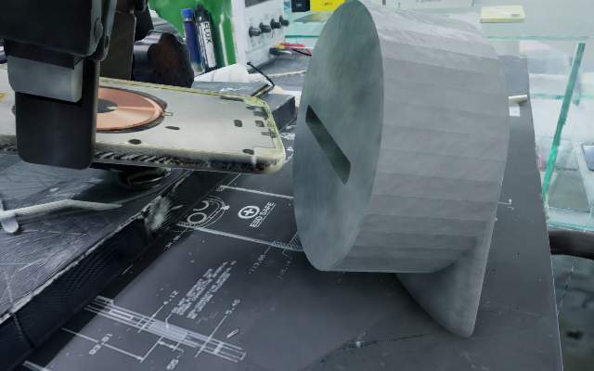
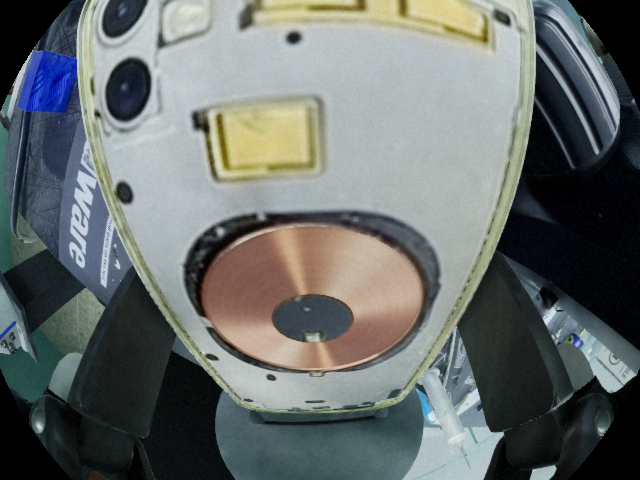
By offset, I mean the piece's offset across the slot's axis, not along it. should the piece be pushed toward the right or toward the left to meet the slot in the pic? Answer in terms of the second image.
toward the left
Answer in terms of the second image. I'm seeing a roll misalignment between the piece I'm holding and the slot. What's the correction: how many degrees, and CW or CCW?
2° CCW
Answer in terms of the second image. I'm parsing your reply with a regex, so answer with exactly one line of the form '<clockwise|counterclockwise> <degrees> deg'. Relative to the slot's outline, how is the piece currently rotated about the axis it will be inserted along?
clockwise 2 deg
